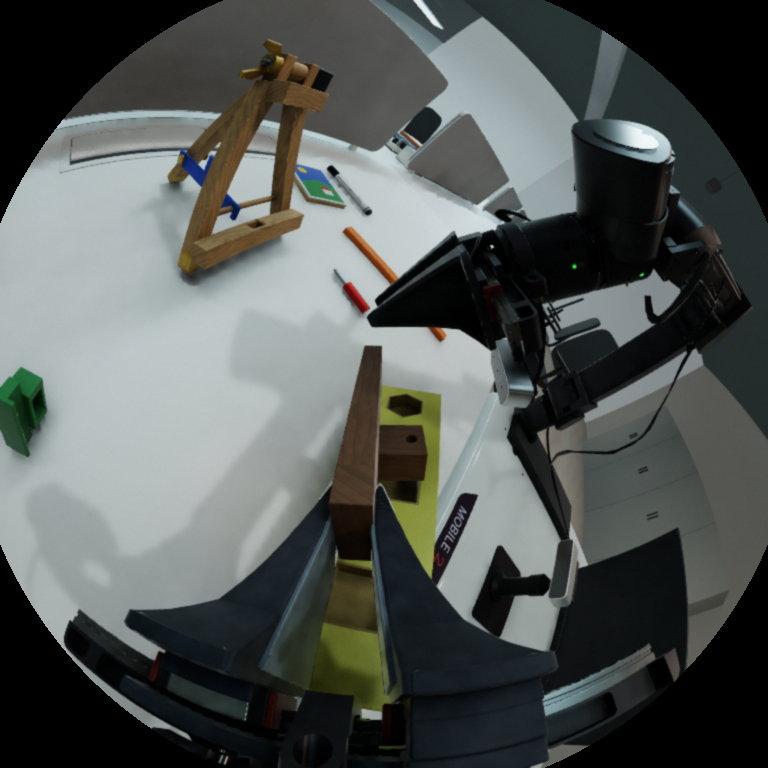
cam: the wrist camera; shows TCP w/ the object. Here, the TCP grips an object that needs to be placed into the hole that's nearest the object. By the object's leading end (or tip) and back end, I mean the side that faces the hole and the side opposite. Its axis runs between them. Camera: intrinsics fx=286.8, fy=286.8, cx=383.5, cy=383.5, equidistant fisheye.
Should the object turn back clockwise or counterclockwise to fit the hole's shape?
clockwise

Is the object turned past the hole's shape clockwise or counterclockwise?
counterclockwise

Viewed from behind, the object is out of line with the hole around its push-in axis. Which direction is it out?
Counterclockwise

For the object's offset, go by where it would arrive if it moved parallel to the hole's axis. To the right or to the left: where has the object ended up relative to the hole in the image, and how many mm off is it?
To the right, 2 mm

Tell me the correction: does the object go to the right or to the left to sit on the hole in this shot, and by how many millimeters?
To the left, 2 millimeters

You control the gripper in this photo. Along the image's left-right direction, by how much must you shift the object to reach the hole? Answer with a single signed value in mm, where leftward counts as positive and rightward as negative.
+2 mm

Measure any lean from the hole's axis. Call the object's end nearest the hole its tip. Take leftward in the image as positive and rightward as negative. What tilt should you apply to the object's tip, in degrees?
4.4°

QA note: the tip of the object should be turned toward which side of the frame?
Left

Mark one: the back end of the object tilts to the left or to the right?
left

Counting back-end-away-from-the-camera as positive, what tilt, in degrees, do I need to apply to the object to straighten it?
-7.5 degrees

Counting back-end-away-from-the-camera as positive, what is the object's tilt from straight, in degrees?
7.5 degrees

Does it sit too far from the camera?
Yes.
